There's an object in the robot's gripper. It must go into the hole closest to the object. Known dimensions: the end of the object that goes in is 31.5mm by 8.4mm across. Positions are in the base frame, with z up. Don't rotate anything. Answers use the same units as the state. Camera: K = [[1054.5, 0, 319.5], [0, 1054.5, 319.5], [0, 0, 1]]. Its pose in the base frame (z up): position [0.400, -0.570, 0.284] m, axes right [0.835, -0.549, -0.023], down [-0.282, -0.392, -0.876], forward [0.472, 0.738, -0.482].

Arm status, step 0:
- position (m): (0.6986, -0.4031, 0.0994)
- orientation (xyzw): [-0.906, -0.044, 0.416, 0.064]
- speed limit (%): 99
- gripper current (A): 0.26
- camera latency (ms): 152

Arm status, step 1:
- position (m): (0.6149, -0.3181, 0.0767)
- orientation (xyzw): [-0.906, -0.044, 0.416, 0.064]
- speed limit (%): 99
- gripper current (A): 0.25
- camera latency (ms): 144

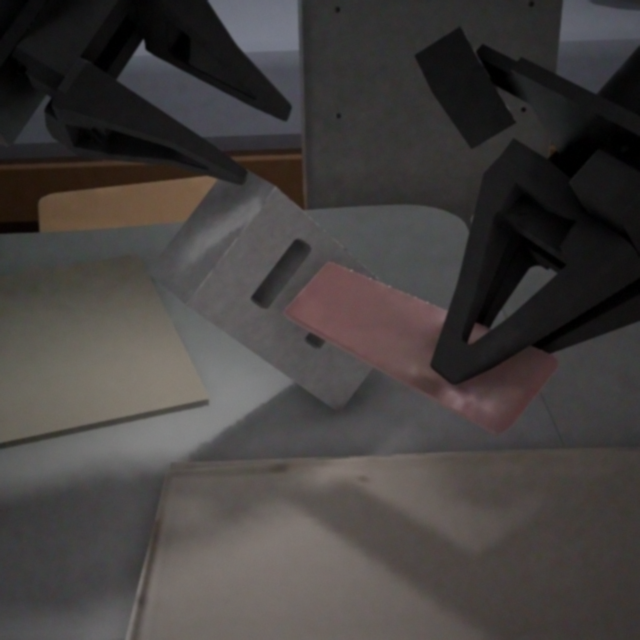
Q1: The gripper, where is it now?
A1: (0.6149, -0.3181, 0.0767)
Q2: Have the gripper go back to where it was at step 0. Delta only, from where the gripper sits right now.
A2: (0.0837, -0.0850, 0.0227)
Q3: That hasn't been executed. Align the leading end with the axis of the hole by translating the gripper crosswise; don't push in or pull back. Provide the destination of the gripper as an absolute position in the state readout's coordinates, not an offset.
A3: (0.6150, -0.3181, 0.0758)
